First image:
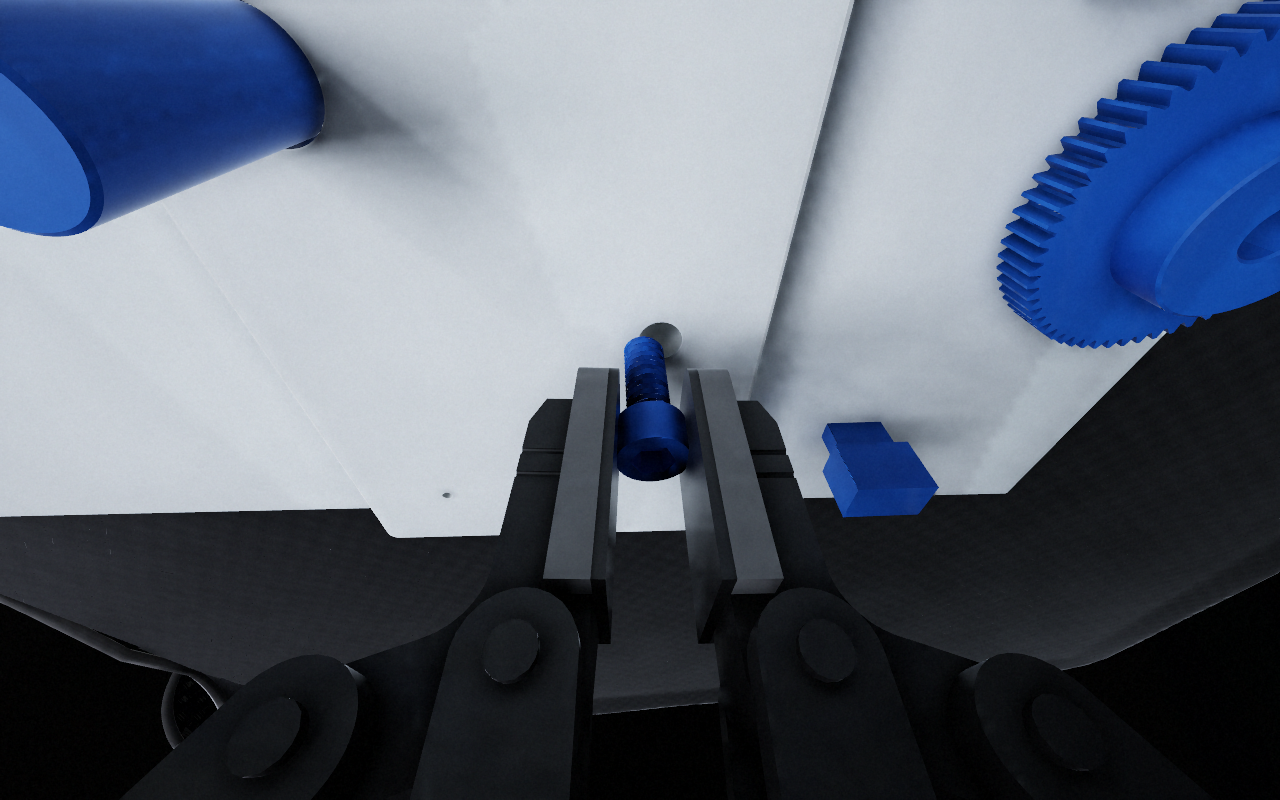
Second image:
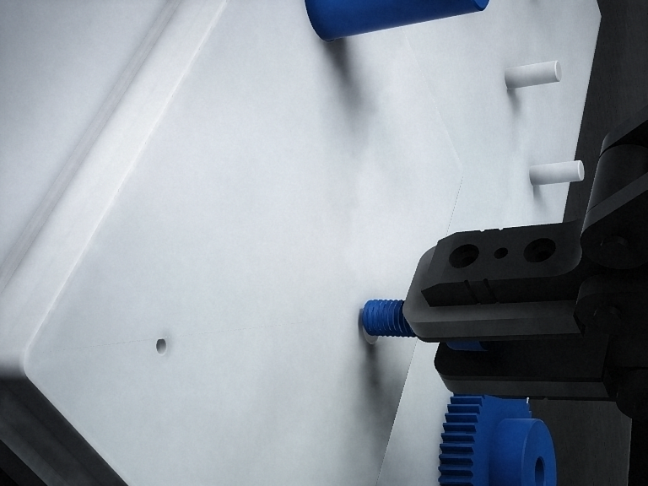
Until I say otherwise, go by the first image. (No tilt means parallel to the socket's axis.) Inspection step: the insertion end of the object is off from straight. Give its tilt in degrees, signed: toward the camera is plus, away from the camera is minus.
5°
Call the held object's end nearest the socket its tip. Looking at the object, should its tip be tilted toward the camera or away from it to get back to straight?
away
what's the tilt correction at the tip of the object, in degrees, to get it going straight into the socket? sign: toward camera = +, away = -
-5°
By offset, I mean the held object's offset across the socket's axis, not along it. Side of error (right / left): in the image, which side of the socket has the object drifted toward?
Left
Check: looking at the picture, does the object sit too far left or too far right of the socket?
Too far left
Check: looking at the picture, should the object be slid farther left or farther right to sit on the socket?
Farther right
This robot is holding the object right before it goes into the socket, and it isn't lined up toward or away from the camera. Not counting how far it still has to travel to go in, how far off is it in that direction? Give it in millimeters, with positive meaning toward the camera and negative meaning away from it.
-0.7 mm
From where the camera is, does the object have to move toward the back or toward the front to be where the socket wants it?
front
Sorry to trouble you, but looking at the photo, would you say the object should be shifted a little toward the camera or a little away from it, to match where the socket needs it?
toward
